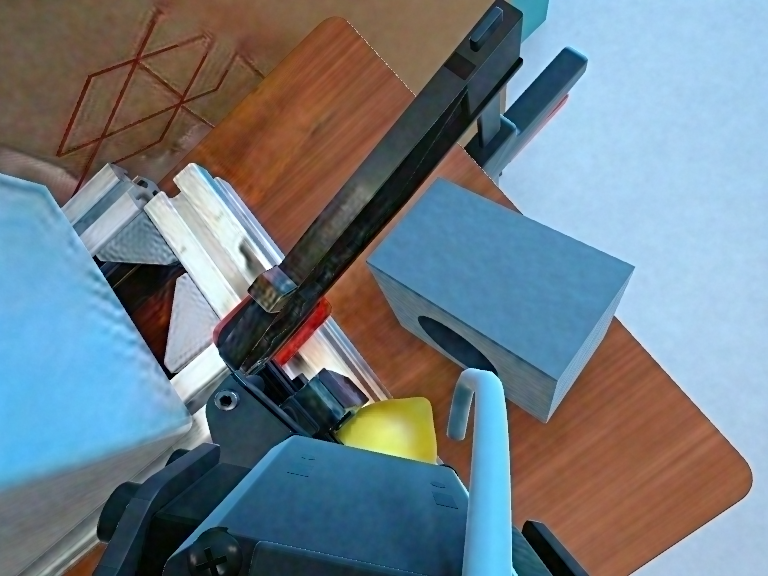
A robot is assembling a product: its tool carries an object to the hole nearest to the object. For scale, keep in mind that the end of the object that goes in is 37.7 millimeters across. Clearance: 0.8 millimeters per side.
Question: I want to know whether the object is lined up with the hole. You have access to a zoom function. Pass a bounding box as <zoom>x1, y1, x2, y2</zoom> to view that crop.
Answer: <zoom>350, 290, 550, 490</zoom>
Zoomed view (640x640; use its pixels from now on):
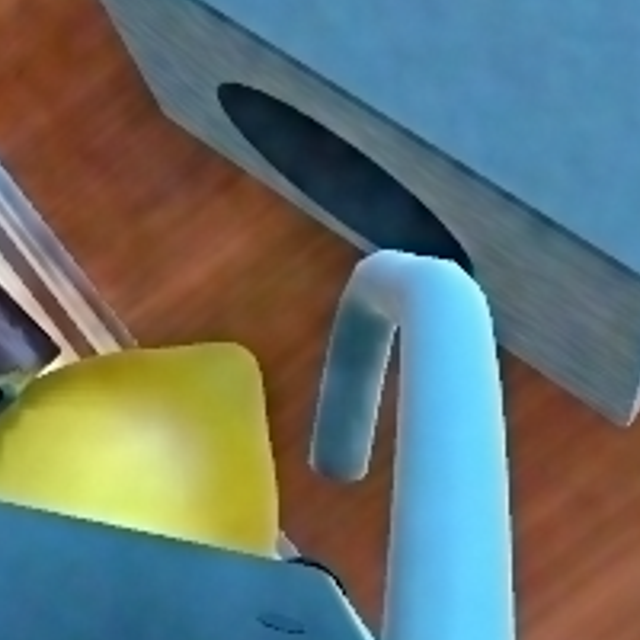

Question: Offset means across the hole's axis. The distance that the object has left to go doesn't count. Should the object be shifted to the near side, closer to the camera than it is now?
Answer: No

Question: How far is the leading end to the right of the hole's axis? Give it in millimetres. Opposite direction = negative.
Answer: 3.0

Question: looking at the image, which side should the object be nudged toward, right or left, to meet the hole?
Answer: left

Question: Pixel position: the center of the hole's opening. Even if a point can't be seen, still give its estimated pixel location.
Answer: (341, 183)

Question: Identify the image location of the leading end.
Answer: (247, 350)

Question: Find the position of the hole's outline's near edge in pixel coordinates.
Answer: (363, 152)

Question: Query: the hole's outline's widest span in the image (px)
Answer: 320

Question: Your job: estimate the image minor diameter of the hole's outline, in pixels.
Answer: 69

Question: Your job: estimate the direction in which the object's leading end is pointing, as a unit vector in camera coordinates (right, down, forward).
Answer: [0.64, -0.74, 0.22]

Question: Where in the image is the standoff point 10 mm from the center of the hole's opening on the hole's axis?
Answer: (293, 246)

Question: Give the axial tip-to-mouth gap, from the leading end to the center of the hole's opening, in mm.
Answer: 24.1

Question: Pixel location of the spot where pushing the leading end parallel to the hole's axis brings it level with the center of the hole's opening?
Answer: (366, 192)
